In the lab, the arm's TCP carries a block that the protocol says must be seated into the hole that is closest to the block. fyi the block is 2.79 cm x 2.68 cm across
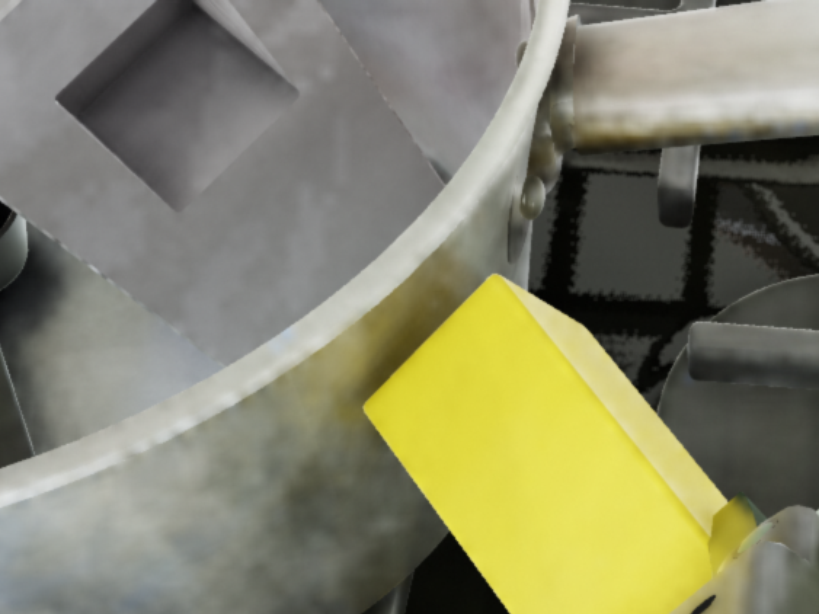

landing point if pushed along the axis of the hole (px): (209, 123)
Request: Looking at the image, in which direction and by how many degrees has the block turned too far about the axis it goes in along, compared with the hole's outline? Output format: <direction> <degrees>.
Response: counterclockwise 14
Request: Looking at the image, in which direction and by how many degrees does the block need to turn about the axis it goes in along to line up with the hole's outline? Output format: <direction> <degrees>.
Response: clockwise 14
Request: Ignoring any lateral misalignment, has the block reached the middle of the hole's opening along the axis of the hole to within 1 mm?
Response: no
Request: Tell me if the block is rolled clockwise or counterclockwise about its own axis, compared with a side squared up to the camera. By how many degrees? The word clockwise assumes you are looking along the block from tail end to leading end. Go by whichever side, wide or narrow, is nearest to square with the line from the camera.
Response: counterclockwise, 16 degrees
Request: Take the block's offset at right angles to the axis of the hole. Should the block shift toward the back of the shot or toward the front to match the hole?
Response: Toward the front
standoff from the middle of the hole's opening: 67.0 mm
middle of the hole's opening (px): (187, 97)
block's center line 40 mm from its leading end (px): (637, 570)
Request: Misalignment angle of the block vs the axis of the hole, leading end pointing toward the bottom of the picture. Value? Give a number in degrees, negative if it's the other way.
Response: -10
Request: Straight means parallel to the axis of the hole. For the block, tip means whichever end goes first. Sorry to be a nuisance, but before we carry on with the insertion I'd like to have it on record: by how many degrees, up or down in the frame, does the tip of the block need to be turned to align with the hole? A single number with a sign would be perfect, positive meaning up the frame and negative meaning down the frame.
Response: -10°
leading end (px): (477, 362)
